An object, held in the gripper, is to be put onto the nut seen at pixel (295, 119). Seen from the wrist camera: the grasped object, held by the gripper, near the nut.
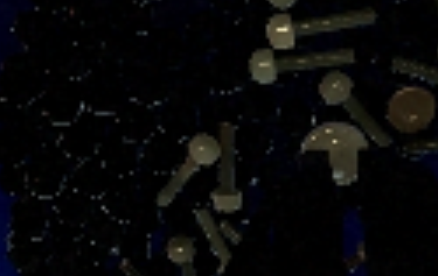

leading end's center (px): [333, 152]
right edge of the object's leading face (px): [367, 148]
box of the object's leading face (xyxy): [300, 121, 367, 181]
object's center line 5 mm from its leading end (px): [336, 167]
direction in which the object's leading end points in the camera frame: [-0.02, -0.59, 0.81]
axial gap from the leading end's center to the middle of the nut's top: 25.7 mm
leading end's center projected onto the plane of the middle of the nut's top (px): [323, 96]
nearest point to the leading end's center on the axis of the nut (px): [300, 178]
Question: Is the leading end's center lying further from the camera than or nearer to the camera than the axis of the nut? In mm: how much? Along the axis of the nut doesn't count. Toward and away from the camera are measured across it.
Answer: nearer, 4.3 mm
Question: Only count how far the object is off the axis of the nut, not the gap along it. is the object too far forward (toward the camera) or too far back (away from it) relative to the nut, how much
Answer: too far forward, 4.3 mm
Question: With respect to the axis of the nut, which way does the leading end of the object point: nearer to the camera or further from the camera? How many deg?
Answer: Hard to tell from this view: somewhere between 13° nearer and 19° further. I'd look again from closer, or from another side.
